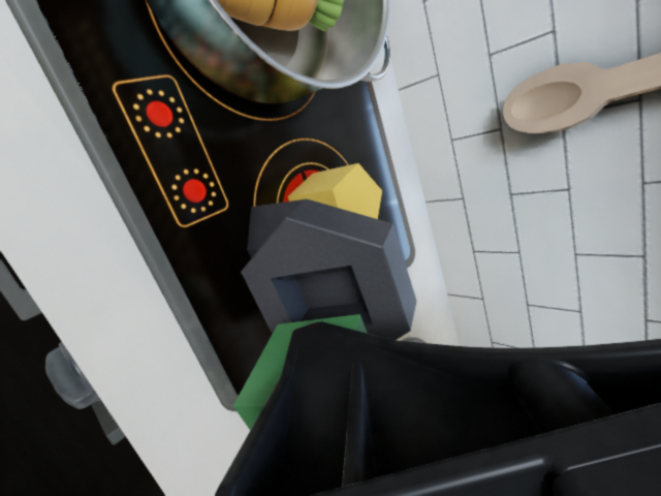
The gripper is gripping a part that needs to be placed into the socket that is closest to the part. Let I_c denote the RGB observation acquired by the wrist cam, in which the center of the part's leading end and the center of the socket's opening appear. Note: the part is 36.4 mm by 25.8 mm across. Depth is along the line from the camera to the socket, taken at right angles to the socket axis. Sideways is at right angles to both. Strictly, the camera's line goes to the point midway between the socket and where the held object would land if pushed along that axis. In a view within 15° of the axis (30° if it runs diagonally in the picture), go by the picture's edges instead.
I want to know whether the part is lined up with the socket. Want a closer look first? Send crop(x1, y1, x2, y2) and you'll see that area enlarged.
crop(220, 150, 480, 410)
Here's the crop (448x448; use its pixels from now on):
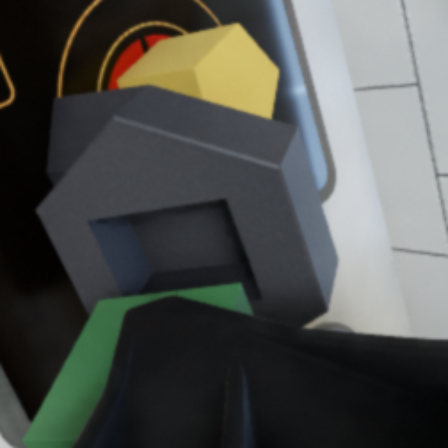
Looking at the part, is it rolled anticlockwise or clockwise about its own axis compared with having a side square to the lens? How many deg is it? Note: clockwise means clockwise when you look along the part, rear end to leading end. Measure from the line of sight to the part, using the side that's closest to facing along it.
35° anticlockwise
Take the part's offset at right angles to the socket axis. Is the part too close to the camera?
No.
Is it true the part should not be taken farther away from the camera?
Yes
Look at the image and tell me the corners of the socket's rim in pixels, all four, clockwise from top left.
(87, 220), (225, 198), (263, 299), (129, 309)
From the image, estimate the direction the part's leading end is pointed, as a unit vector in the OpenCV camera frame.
[0.25, -0.50, 0.83]
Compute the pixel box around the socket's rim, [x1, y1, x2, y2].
[87, 198, 263, 309]
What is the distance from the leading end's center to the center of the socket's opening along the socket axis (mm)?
14.0
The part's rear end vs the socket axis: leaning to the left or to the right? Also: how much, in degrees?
5° right
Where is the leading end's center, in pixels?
(186, 333)
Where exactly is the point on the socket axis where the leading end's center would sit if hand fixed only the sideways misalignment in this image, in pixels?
(151, 294)
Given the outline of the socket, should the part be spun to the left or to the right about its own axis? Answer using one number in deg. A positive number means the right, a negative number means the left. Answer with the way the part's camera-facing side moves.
-1
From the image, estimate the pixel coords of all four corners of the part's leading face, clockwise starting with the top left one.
(99, 299), (240, 282), (275, 367), (140, 375)
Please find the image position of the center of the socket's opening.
(172, 259)
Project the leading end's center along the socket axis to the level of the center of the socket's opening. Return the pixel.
(204, 295)
